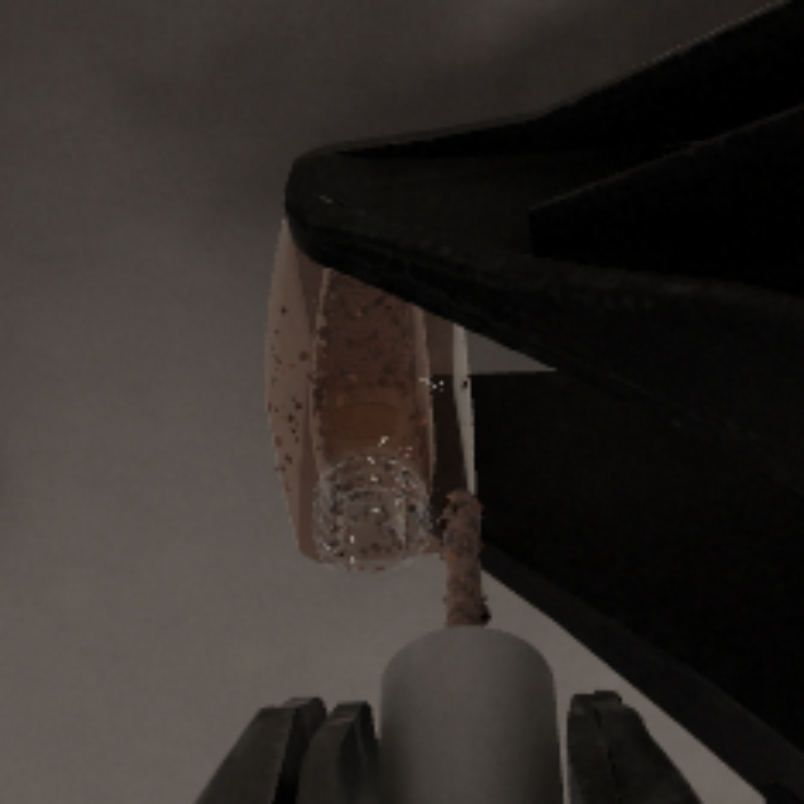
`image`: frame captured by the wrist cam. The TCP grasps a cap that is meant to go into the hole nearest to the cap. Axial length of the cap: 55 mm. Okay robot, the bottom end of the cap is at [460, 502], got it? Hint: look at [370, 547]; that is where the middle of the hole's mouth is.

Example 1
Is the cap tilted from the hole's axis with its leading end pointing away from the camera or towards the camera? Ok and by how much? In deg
1.6 degrees away
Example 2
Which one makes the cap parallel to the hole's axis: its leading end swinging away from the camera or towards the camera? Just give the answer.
Towards
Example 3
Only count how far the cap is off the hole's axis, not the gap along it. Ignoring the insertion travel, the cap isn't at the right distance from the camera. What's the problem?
It's too close to the camera.
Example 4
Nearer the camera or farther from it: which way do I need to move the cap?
Farther from it.
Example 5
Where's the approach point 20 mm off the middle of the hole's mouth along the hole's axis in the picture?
[364, 696]
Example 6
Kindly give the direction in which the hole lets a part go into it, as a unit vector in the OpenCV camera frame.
[-0.04, -0.67, 0.75]
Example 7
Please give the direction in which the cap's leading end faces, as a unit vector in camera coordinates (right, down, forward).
[-0.06, -0.64, 0.76]
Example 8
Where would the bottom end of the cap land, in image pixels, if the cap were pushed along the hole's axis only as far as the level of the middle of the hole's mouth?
[459, 485]
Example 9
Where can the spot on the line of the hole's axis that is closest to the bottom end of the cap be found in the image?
[369, 563]
